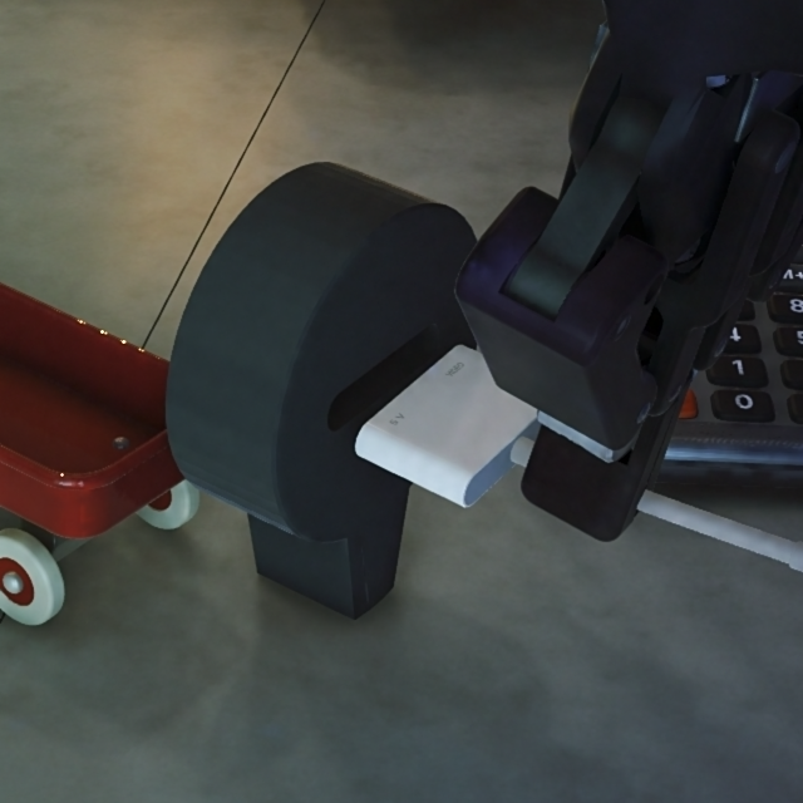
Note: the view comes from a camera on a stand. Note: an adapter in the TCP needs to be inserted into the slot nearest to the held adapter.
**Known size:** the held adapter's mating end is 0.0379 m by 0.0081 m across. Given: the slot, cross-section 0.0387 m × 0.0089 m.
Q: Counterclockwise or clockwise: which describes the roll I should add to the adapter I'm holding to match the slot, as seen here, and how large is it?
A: Clockwise, 4°.
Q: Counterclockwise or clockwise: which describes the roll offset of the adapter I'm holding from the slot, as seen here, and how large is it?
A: Counterclockwise, 4°.
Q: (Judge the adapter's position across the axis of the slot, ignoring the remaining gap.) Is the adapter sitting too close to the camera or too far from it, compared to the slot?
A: Too far
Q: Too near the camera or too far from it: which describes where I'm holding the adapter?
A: Too far from it.
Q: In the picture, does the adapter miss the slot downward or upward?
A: It misses downward in the picture.
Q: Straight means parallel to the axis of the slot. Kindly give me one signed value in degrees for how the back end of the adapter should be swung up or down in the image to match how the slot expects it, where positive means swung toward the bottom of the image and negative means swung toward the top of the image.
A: -2°
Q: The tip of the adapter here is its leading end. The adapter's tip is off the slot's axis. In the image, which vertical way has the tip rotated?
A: Up
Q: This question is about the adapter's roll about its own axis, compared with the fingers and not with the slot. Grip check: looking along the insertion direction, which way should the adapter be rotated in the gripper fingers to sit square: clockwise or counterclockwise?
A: Clockwise
